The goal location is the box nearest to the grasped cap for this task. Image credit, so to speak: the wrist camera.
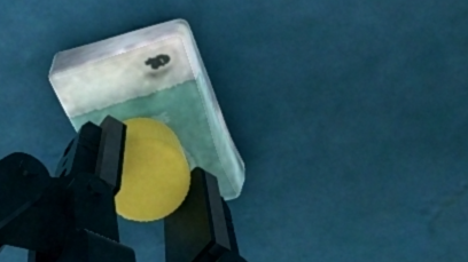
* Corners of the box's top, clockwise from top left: (46, 76), (179, 35), (244, 198), (122, 224)
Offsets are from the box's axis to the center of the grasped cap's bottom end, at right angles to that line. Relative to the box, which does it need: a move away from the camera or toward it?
toward
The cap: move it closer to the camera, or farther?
Closer
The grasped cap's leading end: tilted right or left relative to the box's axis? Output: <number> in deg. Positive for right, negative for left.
-9
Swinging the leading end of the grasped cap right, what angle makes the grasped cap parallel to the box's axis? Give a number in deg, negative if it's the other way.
9
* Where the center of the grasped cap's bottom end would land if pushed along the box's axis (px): (141, 146)
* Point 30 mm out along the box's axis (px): (142, 196)
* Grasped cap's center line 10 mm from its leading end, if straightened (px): (137, 175)
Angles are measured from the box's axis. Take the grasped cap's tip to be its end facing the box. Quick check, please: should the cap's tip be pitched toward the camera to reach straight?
Yes
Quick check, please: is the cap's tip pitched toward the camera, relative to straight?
No
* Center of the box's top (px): (148, 139)
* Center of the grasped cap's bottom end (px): (140, 156)
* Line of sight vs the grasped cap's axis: 25°
